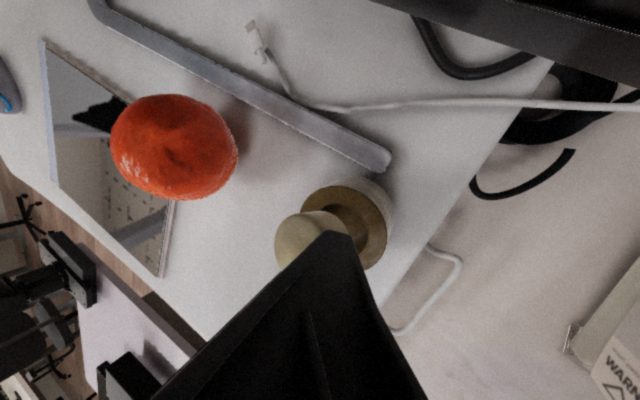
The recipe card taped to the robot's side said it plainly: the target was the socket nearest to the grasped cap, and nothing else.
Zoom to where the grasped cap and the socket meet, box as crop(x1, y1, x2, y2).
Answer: crop(280, 140, 430, 290)
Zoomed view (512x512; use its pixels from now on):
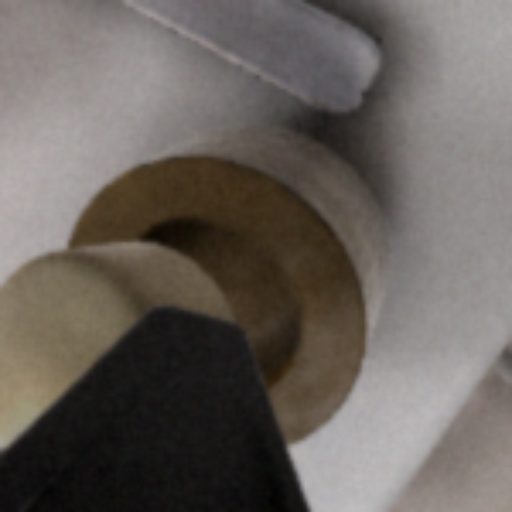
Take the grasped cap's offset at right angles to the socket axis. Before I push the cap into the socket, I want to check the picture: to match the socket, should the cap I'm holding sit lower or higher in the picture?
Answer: lower
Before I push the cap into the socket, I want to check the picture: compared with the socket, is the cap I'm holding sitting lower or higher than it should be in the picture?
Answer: higher
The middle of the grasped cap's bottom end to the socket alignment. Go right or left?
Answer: Left
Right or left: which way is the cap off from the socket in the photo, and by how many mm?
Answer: Right, 2.0 mm
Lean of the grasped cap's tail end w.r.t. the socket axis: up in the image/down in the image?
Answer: Up
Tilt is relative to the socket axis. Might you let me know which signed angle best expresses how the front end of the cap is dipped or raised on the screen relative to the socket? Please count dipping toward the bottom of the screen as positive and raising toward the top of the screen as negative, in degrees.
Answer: +11.5°
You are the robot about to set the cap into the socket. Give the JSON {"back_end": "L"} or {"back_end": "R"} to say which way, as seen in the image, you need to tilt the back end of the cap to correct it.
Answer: {"back_end": "R"}
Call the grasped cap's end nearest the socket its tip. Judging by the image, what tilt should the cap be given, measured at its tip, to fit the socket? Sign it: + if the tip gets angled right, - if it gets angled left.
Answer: -11.4°
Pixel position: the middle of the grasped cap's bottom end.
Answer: [144, 351]
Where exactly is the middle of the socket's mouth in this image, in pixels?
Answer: [200, 313]
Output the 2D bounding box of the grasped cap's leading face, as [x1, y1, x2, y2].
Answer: [59, 241, 244, 462]
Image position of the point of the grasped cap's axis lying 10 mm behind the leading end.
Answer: [99, 366]
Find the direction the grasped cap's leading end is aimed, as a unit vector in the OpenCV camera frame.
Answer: [0.57, -0.03, 0.82]
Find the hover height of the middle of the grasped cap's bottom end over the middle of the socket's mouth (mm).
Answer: 29.5
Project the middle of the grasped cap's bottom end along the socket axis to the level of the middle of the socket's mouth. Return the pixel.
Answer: [212, 278]
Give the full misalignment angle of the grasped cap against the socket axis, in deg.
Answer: 16.3
